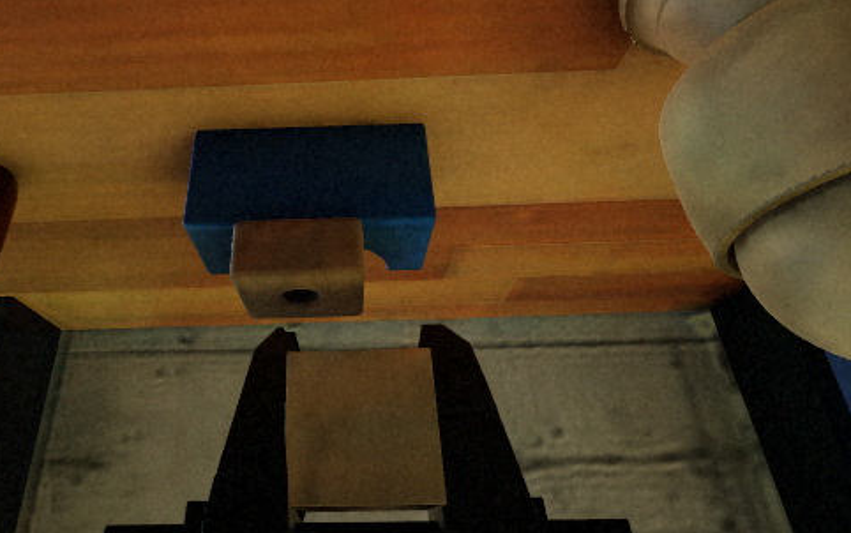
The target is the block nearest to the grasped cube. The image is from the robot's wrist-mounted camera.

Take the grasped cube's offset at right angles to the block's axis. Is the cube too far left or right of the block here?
right
